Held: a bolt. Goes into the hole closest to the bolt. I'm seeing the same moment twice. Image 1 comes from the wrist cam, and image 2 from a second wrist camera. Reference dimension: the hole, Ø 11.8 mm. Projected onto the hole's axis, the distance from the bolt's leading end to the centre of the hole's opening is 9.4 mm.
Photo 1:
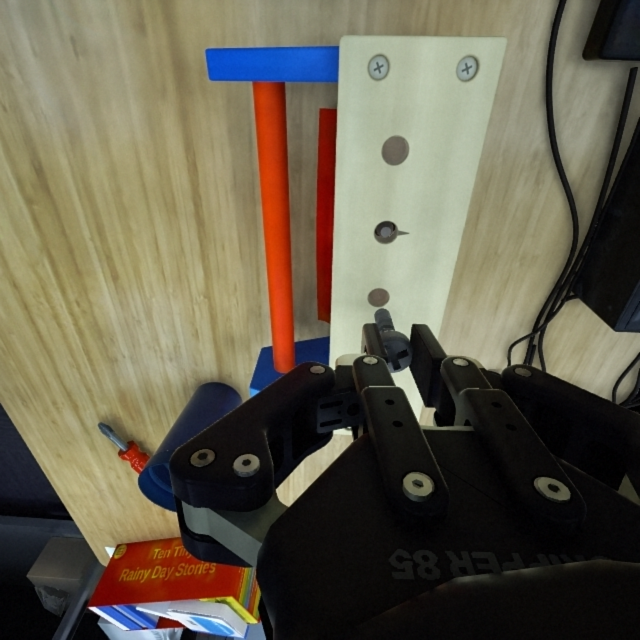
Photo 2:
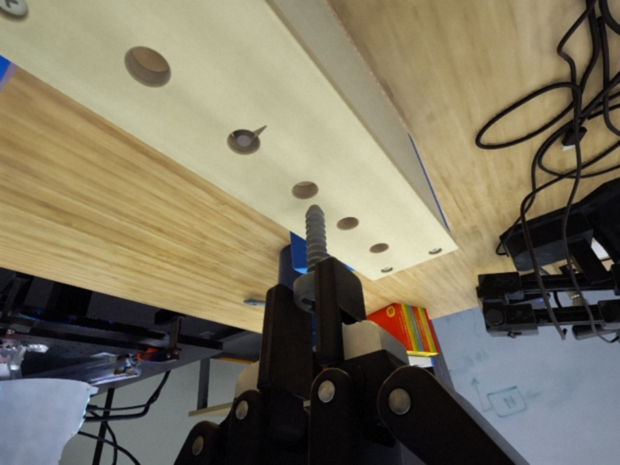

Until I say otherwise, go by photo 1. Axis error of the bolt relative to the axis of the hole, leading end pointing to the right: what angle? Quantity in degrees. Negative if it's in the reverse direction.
-2
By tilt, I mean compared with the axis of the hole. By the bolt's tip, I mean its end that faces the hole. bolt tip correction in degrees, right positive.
2
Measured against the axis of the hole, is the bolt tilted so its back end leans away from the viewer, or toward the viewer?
Toward
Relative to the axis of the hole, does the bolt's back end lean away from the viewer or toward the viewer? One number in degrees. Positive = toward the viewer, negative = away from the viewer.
7
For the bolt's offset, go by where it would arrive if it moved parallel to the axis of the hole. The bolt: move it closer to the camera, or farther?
Closer
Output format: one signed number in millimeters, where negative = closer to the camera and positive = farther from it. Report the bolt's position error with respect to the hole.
4.5
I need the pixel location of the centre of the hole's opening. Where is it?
(378, 297)
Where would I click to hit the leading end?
(381, 312)
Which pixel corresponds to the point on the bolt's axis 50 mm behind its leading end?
(392, 357)
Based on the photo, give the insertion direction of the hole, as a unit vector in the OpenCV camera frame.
[0.05, -0.55, 0.84]
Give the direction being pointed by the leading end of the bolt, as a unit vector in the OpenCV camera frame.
[0.05, -0.43, 0.90]
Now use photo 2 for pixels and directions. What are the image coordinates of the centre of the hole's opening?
(305, 190)
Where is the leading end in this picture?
(314, 208)
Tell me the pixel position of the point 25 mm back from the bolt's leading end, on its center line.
(316, 250)
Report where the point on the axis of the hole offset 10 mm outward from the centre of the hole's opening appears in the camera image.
(307, 206)
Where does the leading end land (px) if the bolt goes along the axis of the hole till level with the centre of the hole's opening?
(312, 193)
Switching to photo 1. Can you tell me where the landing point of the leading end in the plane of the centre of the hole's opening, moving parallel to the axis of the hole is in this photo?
(380, 304)
